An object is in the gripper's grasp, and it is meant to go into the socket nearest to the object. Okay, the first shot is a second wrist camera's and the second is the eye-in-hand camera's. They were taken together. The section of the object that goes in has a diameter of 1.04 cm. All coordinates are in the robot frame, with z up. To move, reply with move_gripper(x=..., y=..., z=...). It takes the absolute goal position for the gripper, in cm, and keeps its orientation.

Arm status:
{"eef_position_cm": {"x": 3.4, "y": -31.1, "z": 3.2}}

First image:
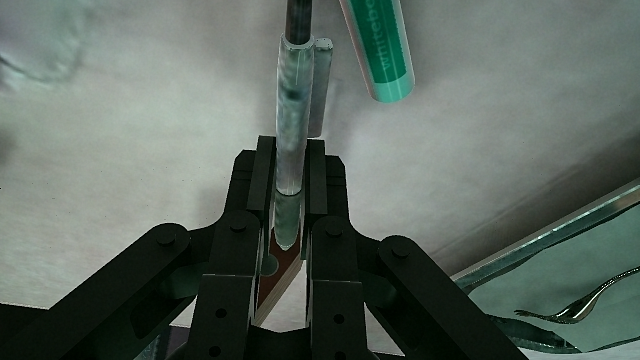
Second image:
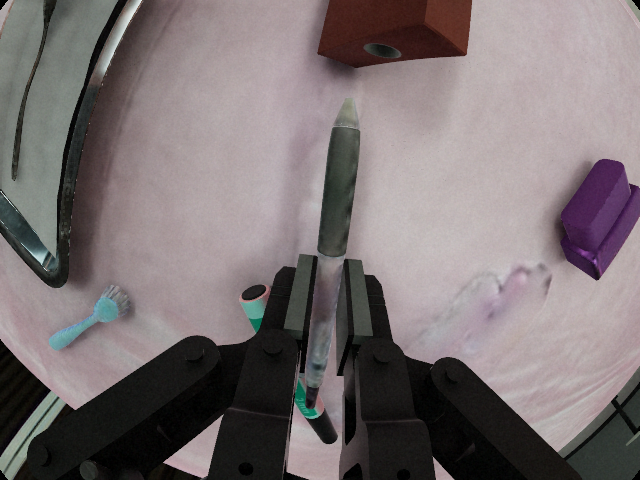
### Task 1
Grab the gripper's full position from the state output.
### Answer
{"x": 3.4, "y": -31.1, "z": 3.2}
